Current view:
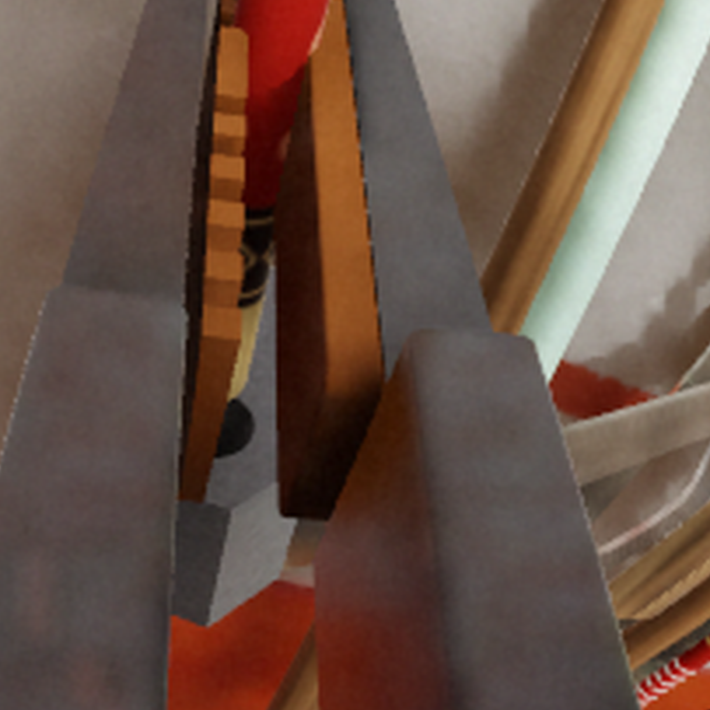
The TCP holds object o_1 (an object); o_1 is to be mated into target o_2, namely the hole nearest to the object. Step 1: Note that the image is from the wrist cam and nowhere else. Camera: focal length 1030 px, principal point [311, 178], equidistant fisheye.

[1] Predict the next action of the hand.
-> Shift the object 1 mm to the right and 3 mm toward the viewer. Then slide it straight in.

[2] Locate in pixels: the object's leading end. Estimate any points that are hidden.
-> [209, 381]

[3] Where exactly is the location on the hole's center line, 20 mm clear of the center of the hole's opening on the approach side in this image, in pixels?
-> [237, 261]

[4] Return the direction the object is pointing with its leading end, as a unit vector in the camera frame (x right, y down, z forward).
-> [-0.19, 0.81, 0.56]

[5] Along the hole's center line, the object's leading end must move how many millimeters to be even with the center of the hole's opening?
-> 2 mm

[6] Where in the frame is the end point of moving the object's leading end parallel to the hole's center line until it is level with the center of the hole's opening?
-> [206, 399]

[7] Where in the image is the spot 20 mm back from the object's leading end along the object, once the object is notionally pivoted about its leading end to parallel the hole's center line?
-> [237, 215]
